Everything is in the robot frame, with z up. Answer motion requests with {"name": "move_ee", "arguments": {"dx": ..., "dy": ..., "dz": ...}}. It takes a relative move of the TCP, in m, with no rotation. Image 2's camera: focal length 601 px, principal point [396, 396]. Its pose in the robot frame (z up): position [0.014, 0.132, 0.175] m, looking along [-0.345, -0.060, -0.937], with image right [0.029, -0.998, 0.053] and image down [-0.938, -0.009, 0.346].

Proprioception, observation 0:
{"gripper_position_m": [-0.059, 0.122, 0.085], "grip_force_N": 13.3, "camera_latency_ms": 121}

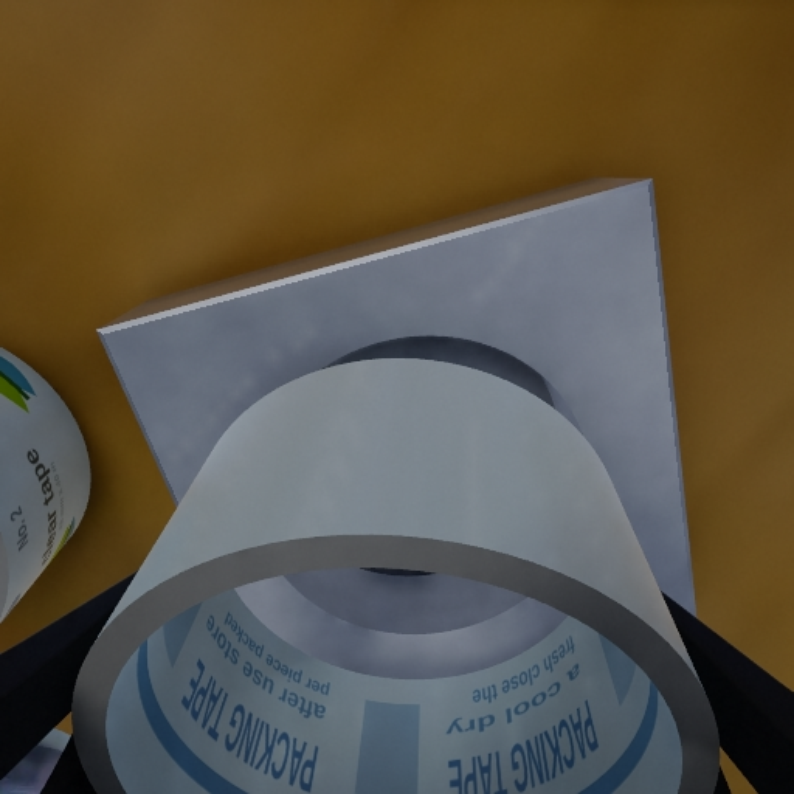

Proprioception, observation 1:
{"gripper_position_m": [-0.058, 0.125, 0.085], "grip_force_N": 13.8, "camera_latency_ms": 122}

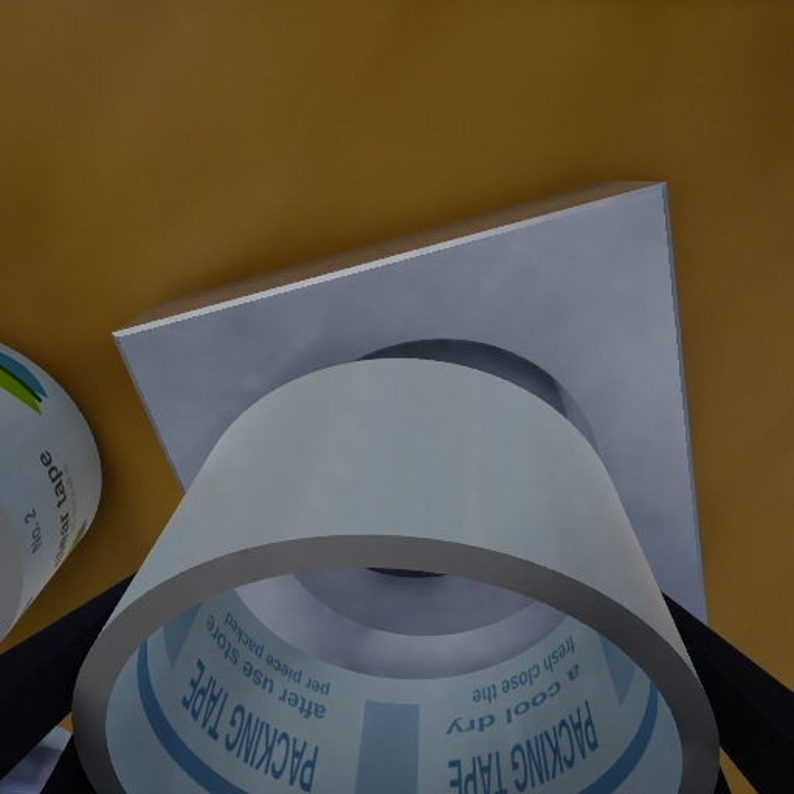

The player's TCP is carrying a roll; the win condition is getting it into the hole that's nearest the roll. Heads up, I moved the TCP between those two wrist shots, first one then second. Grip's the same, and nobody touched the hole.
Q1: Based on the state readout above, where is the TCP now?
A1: [-0.058, 0.125, 0.085]

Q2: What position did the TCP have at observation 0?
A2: [-0.059, 0.122, 0.085]

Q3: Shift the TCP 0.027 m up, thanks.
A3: {"name": "move_ee", "arguments": {"dx": 0.000, "dy": 0.000, "dz": 0.027}}
